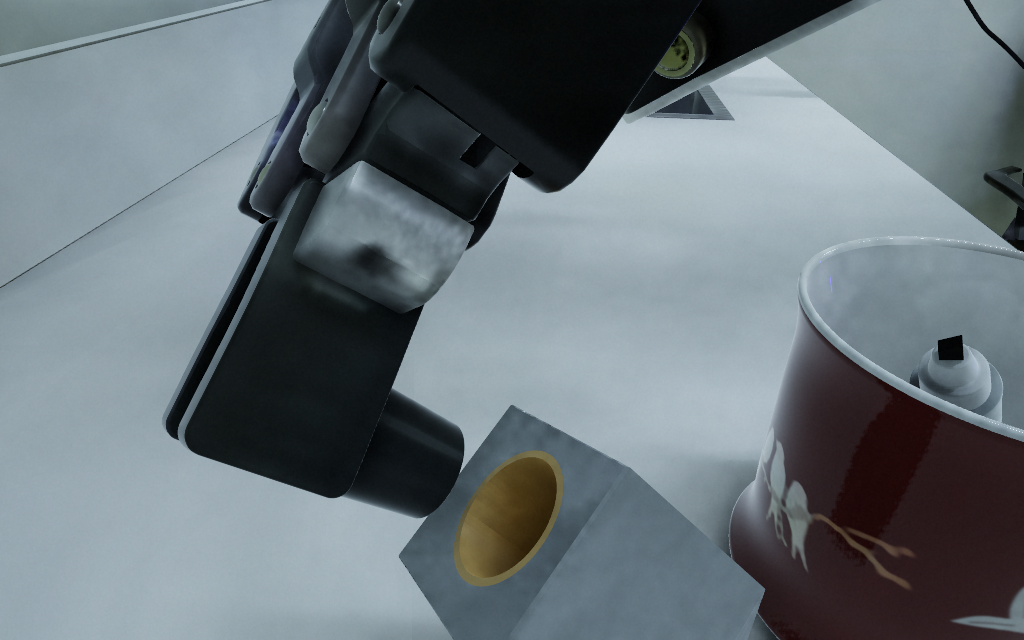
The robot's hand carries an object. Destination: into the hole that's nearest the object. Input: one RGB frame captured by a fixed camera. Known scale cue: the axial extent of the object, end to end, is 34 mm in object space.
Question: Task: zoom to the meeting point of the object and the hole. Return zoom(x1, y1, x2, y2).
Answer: zoom(260, 310, 590, 640)
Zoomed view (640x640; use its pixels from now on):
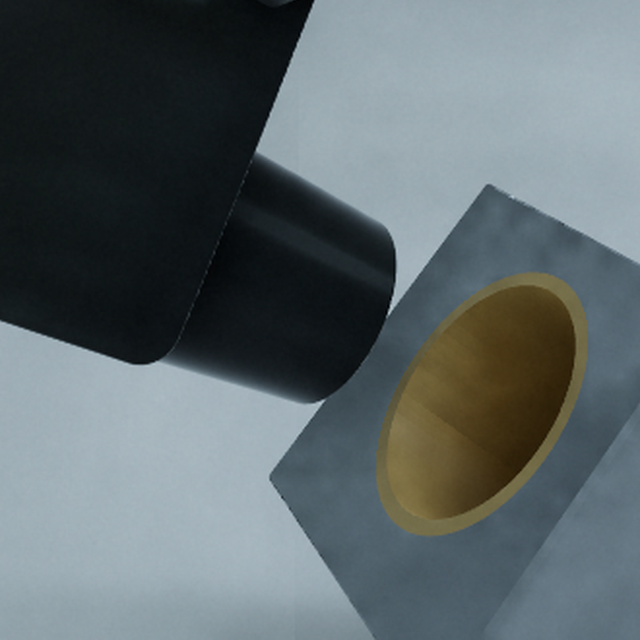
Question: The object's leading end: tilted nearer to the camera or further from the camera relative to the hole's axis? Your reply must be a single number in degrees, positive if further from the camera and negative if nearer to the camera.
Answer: 2
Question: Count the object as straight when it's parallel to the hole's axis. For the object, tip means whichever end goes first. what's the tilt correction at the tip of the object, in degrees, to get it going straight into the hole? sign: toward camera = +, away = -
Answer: +2°
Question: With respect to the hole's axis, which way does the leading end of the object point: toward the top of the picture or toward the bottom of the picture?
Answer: Up
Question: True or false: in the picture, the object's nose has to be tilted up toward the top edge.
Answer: False
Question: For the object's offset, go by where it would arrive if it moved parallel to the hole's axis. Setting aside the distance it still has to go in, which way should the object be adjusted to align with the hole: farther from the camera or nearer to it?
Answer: Nearer
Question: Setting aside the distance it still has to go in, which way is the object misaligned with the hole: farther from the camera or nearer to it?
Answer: Farther
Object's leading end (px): (339, 310)
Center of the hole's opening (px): (477, 396)
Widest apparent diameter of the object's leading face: 200 px
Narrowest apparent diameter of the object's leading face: 95 px
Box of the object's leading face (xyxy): [282, 219, 400, 406]
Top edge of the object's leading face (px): (382, 222)
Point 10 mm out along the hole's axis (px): (400, 339)
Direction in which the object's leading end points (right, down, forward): [0.74, 0.45, 0.50]
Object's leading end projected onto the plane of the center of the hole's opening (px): (447, 389)
